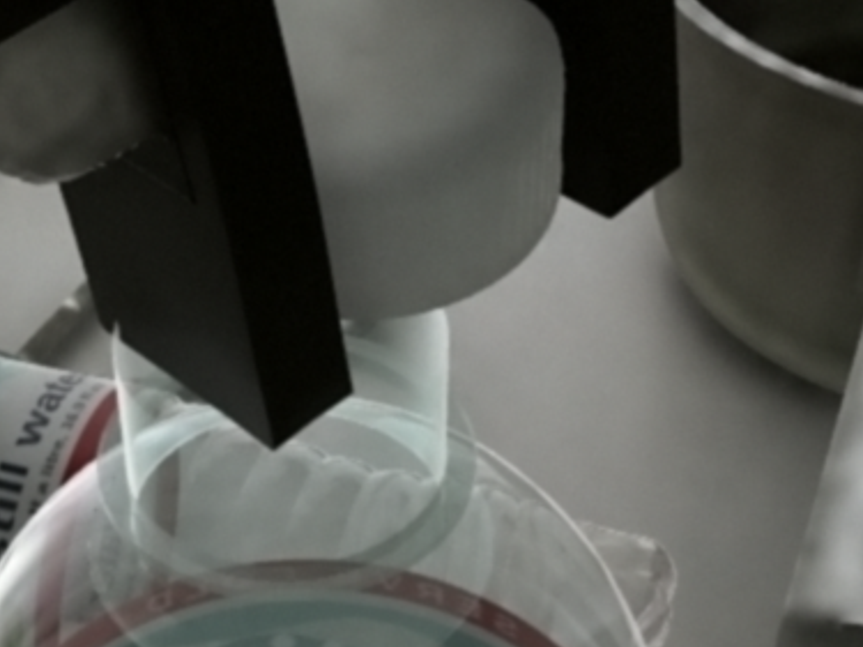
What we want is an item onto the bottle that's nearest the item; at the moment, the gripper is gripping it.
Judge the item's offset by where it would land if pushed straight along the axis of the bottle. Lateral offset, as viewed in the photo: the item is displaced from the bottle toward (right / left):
Right
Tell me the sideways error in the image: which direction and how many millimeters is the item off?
Right, 6.4 mm
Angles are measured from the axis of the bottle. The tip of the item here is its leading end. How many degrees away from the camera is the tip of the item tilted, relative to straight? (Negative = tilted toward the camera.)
8°
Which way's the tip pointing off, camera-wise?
Away from the camera.
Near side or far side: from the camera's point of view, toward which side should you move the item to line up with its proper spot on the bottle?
Near side
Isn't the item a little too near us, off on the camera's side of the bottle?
No
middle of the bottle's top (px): (284, 448)
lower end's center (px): (364, 177)
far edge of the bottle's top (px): (283, 325)
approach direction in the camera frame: [0.10, 0.74, 0.67]
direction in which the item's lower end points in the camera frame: [0.13, 0.63, 0.76]
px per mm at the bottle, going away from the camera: 9.2
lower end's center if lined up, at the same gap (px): (275, 262)
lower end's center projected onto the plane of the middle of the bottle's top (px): (366, 363)
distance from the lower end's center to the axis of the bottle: 11.4 mm
